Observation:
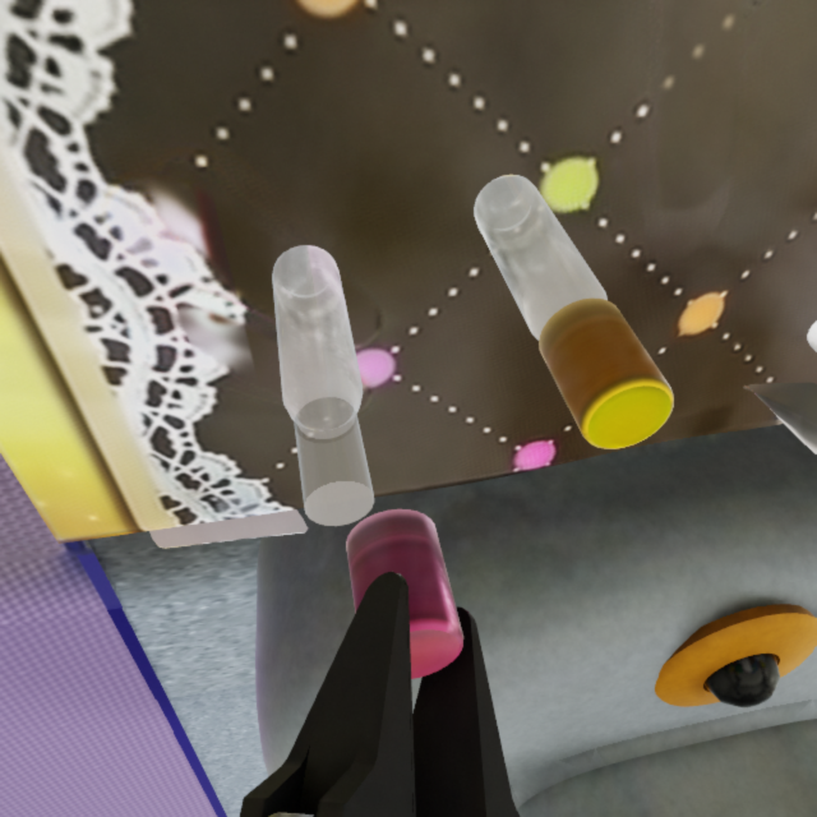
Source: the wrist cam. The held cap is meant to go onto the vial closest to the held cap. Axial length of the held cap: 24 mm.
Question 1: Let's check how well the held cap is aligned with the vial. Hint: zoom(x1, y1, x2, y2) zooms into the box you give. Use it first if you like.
zoom(280, 410, 560, 690)
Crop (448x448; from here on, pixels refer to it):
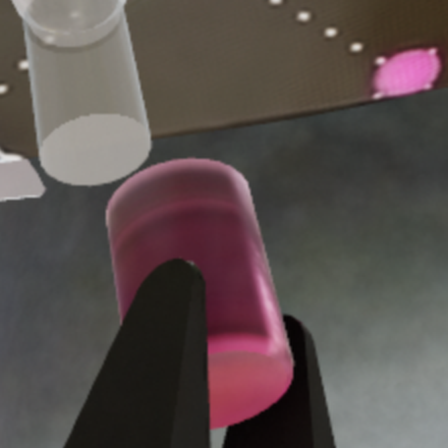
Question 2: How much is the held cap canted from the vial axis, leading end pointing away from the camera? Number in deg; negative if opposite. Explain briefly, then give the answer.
Leading end at (178, 206)
20 mm back along its center line: (209, 360)
If it were straight, that would be at (213, 363)
The difference has a component of 3.6 px closer to the camera
At about 4.71 px/mm, that's 3.6 / 4.71 = 0.8 mm
Its tail end leans asin(0.8 / 20) = 2° that way, so its leading end points farther from the camera
Answer: 2
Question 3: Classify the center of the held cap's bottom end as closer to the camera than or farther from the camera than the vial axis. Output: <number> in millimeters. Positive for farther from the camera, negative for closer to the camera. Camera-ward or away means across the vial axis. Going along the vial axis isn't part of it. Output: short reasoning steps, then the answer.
Leading end at (178, 206), vial at (95, 150)
Gap along the axis ≈ 3.2 mm
Pushed straight on, it lands at (173, 184)
Its miss has a component of 48.6 px farther from the camera
Scale that way ≈ 5.34 px/mm
Offset = 48.6 / 5.34 = 9.1 mm
Answer: 9.1
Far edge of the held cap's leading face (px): (185, 248)
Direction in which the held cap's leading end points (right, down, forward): [-0.18, -0.66, 0.73]
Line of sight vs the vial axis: 52 deg
